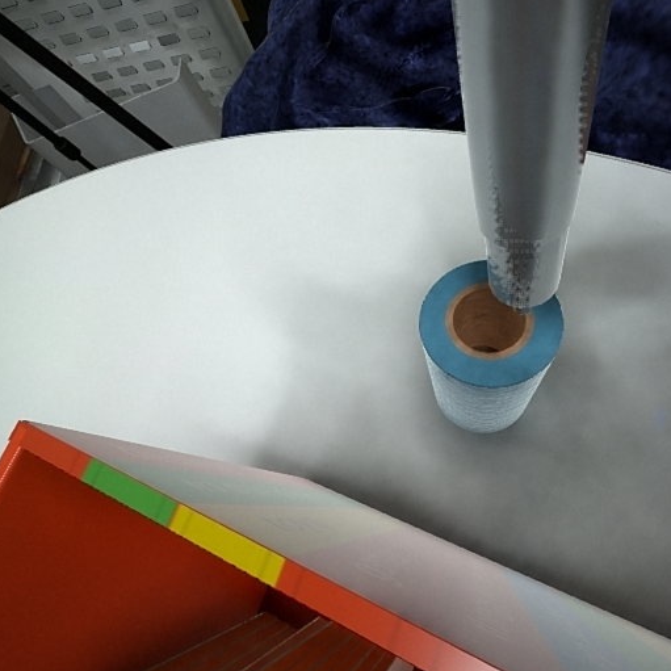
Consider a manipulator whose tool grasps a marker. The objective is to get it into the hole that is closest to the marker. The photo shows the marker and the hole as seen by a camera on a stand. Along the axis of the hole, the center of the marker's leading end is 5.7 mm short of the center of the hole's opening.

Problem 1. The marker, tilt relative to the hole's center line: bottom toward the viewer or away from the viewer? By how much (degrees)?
1° toward
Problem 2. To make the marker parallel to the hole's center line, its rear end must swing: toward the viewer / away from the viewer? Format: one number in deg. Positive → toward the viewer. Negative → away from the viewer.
1
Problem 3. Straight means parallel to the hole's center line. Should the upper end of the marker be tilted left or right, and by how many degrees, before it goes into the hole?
Right, 5 degrees
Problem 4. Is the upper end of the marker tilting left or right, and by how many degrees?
Left, 5 degrees
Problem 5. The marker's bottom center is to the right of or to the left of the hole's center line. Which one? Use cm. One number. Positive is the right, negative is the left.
0.5
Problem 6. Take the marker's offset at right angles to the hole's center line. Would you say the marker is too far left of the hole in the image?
No
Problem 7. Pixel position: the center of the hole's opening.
(488, 319)
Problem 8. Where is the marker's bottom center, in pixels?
(521, 310)
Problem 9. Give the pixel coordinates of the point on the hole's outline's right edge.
(525, 326)
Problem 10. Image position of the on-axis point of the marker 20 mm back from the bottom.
(523, 241)
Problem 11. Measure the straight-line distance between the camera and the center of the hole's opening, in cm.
8.6 cm
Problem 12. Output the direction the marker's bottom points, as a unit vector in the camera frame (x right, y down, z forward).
[0.34, 0.40, 0.85]
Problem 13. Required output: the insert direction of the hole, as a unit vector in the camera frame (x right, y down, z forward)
[0.26, 0.36, 0.90]
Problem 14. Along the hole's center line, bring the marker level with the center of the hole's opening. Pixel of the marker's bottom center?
(518, 323)
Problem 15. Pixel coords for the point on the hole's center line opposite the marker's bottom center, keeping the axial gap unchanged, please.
(490, 306)
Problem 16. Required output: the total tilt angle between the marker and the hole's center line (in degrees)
6
